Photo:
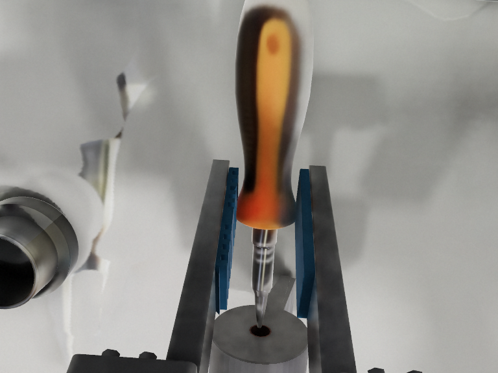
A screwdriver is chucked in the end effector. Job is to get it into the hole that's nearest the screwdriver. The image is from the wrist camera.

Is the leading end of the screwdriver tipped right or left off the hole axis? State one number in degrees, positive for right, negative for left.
1
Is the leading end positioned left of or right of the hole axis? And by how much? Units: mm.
0.5 mm left
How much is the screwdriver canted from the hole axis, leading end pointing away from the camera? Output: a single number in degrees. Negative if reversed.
-1
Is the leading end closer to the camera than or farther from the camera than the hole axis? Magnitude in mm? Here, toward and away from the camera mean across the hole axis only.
1.7 mm farther
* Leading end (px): (259, 326)
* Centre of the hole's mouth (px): (260, 330)
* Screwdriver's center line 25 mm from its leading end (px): (262, 268)
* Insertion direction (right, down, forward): [-0.06, 0.95, 0.30]
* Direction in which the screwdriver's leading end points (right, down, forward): [-0.04, 0.96, 0.28]
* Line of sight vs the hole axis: 56 degrees
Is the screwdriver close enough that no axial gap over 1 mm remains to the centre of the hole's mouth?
Yes
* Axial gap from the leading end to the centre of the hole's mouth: 0.6 mm
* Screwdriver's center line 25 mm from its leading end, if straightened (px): (263, 268)
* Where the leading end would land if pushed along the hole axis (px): (259, 328)
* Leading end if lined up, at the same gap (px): (260, 329)
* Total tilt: 2 degrees
